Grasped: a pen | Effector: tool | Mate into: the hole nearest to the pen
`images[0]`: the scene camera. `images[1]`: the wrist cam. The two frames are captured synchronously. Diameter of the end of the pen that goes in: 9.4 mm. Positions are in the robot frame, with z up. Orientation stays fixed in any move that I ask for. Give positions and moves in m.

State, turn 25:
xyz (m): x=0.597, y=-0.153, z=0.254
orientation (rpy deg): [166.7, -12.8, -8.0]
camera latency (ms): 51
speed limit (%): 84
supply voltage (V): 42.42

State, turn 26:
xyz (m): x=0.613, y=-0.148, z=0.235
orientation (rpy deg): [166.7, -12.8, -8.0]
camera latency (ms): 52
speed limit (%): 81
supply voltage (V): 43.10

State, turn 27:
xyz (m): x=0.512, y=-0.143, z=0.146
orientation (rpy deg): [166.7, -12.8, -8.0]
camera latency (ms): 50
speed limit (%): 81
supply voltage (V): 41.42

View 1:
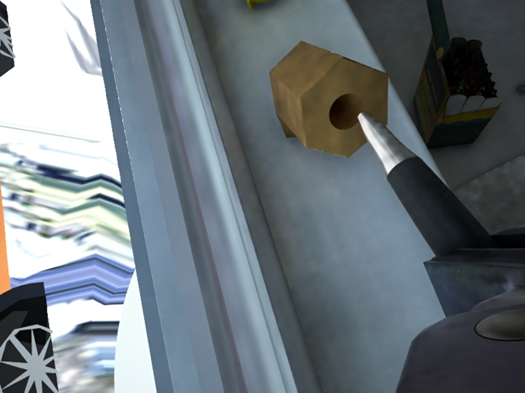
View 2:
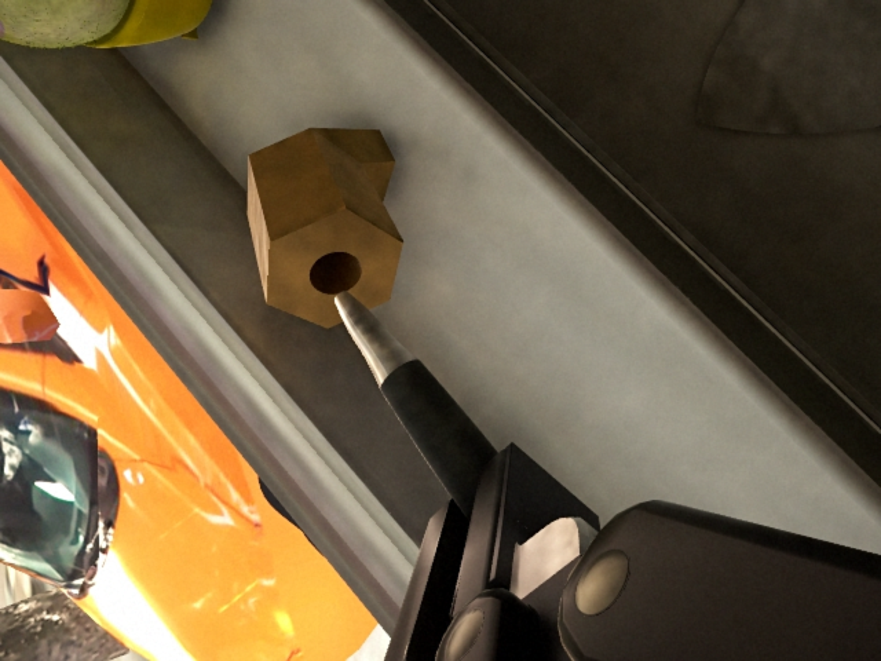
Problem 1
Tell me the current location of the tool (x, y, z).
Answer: x=0.512, y=-0.143, z=0.146

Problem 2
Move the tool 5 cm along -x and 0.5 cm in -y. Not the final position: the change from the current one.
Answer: x=-0.050, y=-0.005, z=0.000
